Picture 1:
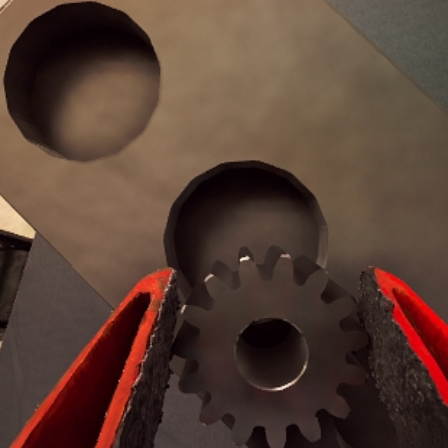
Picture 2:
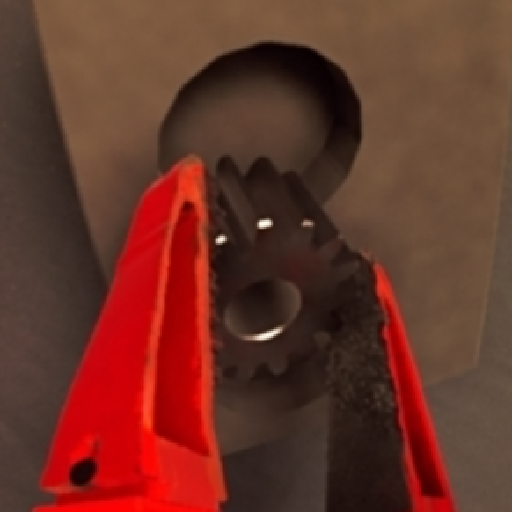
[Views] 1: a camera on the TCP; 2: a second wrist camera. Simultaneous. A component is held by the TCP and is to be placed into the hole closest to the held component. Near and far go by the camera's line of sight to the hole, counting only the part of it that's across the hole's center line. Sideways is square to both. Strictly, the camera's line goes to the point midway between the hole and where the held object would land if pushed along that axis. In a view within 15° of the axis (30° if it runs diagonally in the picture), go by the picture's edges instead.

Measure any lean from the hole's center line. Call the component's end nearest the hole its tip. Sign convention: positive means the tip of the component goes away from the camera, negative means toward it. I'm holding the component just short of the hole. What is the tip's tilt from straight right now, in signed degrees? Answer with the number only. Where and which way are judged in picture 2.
-2

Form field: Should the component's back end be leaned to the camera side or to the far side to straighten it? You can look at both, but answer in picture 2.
The back end should be leaned 2° to the camera side.

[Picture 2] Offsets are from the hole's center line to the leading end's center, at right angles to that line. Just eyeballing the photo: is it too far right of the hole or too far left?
It's too far left.

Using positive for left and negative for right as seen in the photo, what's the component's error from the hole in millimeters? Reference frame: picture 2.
+17 mm

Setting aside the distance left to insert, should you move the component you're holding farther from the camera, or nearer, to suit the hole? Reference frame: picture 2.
Nearer
